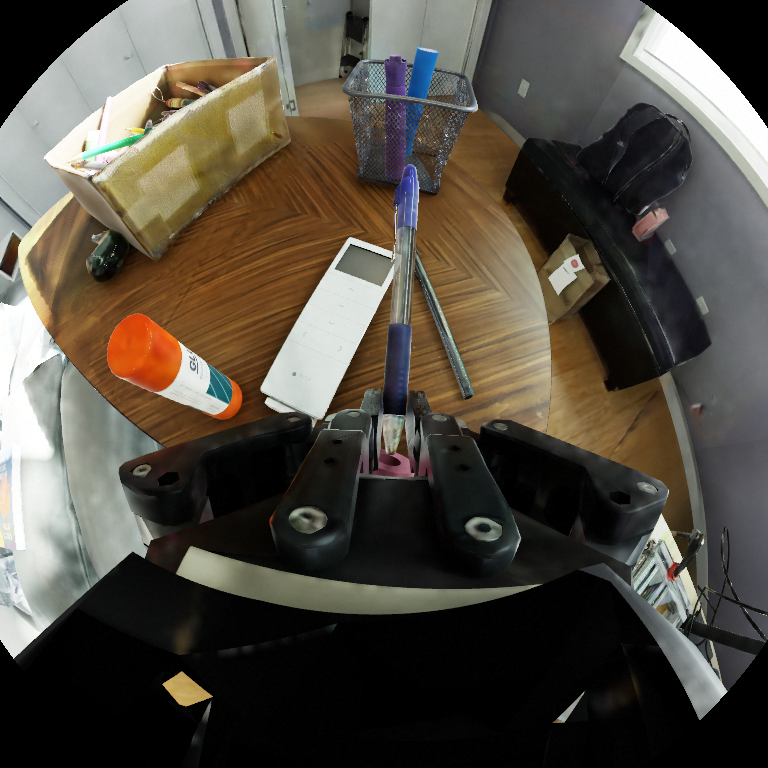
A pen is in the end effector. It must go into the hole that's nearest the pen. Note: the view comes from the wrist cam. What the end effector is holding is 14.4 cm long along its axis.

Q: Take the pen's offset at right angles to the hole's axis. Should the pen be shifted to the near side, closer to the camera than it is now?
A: No
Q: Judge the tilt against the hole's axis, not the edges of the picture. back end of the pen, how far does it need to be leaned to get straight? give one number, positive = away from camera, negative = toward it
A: -5°
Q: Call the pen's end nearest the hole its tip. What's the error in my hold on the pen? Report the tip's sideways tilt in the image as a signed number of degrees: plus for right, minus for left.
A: 13°
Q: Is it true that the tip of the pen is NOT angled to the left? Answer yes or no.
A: yes
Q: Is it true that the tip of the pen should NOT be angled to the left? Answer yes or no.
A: no
